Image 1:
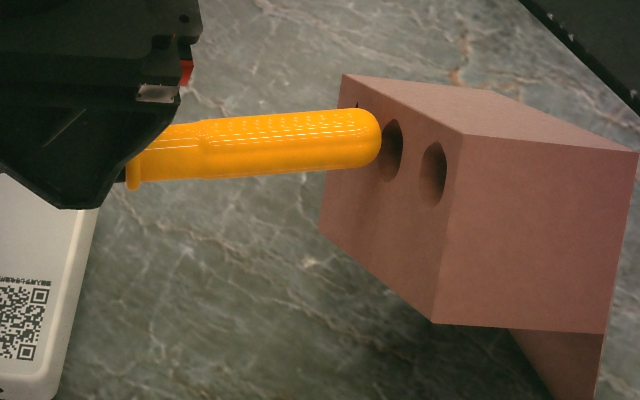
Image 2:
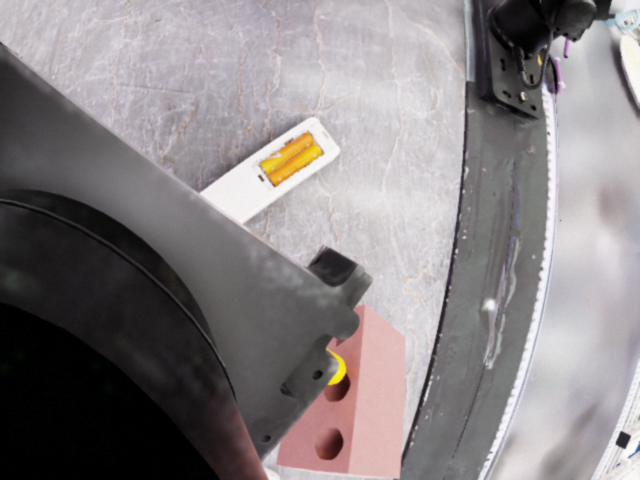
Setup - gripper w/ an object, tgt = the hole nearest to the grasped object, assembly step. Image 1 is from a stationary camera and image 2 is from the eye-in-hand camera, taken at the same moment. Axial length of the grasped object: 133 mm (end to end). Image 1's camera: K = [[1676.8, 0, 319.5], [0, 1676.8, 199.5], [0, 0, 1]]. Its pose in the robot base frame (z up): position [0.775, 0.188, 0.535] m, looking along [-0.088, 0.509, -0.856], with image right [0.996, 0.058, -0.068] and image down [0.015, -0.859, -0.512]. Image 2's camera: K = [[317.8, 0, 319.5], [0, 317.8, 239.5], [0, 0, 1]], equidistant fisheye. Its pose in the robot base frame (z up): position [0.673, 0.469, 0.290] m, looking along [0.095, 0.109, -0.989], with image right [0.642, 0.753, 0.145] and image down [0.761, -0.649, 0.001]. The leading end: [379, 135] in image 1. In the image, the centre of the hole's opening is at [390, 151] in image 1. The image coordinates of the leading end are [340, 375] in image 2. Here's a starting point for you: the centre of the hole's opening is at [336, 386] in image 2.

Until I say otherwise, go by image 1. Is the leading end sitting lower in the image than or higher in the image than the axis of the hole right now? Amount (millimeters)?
4 mm higher
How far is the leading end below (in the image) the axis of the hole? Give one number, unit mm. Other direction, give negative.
-4
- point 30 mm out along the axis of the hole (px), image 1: [290, 140]
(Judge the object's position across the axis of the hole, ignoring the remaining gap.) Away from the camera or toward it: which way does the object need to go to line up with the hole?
toward
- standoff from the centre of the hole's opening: 2 mm
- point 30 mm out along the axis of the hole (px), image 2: [298, 367]
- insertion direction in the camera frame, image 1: [0.94, 0.08, 0.34]
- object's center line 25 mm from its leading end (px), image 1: [293, 142]
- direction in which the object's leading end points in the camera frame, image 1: [0.98, -0.09, 0.18]
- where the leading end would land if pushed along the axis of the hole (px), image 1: [385, 136]
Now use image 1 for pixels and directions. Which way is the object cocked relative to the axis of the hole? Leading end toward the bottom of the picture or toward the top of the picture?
up
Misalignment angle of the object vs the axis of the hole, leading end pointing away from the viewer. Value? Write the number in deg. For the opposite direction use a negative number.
-9
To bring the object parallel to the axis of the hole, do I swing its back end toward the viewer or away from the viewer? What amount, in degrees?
9° toward
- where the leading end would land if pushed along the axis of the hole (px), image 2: [342, 375]
